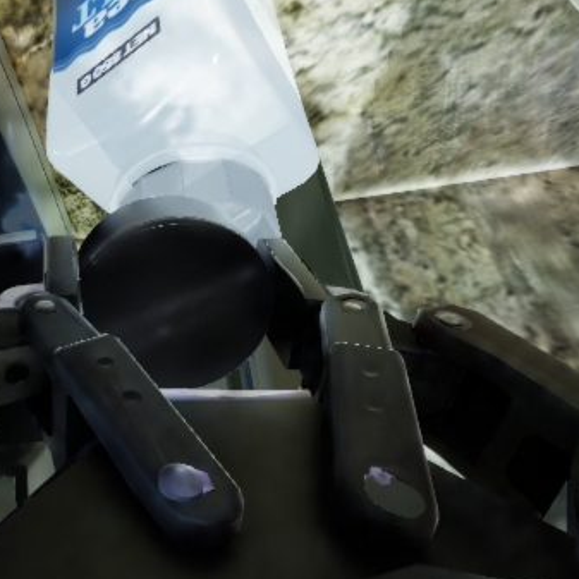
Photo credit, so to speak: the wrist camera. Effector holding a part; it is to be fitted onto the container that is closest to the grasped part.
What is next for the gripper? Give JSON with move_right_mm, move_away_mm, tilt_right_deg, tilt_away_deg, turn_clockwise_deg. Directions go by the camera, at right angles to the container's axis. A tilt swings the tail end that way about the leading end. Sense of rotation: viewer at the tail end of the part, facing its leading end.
{"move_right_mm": 11.9, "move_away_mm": 4.9, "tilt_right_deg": -7, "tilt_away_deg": 27, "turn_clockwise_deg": 0}
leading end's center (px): [162, 282]
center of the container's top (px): [198, 251]
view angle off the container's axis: 55 deg
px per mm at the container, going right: 3.3
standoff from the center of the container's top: 13 mm
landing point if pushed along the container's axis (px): [158, 247]
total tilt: 28 deg
